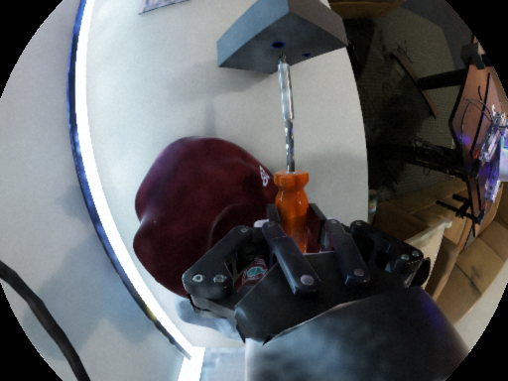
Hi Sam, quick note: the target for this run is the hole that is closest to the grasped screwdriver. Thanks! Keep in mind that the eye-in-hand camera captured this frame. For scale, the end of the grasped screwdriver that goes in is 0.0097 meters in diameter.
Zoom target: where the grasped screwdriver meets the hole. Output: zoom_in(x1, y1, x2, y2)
zoom_in(230, 20, 330, 120)
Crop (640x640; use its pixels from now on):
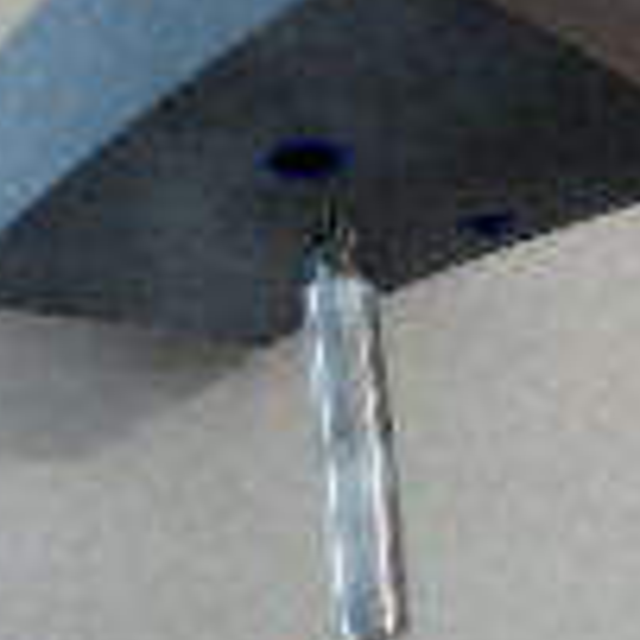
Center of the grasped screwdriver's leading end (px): (329, 210)
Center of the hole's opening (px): (308, 160)
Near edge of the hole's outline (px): (306, 142)
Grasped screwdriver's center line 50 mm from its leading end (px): (365, 559)
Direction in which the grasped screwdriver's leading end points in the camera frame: [-0.08, -0.96, -0.28]
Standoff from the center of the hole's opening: 7 mm
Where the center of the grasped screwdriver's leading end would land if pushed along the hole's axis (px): (324, 165)
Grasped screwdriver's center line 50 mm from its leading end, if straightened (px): (364, 559)
